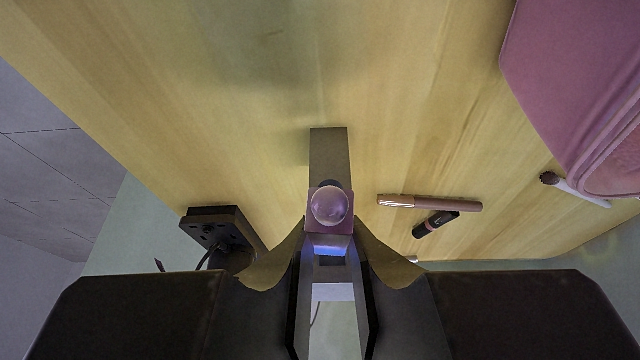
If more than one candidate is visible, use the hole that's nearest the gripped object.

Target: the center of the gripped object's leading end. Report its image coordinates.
(330, 239)

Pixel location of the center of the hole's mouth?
(331, 250)

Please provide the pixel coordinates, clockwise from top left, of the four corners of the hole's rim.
(316, 236), (346, 236), (347, 265), (316, 266)

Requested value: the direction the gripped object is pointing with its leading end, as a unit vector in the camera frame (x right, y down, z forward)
[0.04, 0.36, 0.93]

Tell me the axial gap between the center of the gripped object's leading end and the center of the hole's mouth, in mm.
12.3 mm

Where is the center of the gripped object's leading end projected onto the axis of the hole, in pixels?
(331, 243)

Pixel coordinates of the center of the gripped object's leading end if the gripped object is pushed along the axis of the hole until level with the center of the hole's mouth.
(330, 246)

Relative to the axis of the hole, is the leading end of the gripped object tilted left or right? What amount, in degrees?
0 degrees

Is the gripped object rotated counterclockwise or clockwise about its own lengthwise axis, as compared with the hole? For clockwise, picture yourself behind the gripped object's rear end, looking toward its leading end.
Clockwise

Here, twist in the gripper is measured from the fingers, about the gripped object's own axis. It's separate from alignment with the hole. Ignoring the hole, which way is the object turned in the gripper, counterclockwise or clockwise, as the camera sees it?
It's turned clockwise in the gripper.

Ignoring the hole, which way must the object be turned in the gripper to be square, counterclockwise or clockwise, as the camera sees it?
It must be turned counterclockwise in the gripper.

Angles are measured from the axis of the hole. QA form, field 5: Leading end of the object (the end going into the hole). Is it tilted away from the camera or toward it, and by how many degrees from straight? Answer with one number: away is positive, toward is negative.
12°

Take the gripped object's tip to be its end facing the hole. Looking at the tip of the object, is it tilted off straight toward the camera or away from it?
Away

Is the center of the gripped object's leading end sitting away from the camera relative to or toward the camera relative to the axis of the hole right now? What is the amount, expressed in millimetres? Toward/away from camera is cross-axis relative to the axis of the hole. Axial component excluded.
Away, 2.5 mm
